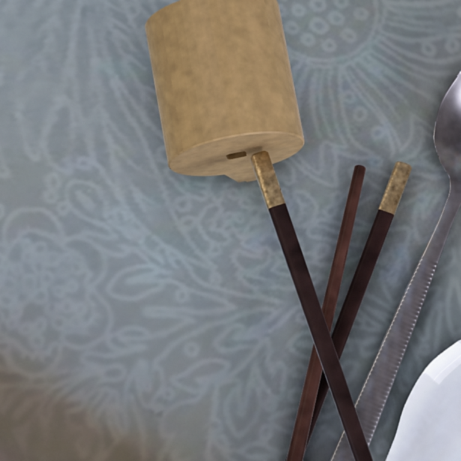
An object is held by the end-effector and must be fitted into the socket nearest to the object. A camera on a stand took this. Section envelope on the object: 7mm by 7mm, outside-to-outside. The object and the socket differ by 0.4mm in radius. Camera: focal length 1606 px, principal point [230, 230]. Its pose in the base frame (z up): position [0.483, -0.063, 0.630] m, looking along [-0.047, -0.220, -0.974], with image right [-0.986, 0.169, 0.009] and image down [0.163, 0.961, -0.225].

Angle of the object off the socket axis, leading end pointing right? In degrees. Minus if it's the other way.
-8
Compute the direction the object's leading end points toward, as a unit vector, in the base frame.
[0.14, -0.99, -0.03]
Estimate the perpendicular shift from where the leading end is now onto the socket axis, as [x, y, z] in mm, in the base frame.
[7.8, 0.0, -5.7]
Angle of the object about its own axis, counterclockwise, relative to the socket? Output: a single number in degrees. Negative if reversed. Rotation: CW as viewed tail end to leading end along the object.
-8
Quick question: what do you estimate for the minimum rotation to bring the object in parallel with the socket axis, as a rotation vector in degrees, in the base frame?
[-2, 0, -8]
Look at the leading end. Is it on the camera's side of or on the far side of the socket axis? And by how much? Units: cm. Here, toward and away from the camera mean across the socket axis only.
0.51 cm to the camera's side
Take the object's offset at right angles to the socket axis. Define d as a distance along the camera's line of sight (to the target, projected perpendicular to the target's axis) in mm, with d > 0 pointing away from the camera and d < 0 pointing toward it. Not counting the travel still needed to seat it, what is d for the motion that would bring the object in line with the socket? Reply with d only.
5.1
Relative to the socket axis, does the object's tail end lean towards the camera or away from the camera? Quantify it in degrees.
1 degree towards
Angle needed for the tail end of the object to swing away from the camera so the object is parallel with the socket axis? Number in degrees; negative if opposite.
1
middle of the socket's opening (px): [236, 155]
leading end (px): [258, 154]
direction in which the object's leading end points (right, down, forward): [-0.31, -0.92, 0.24]
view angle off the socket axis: 75 degrees
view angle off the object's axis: 74 degrees
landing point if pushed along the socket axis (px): [257, 147]
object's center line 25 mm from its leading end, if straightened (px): [270, 218]
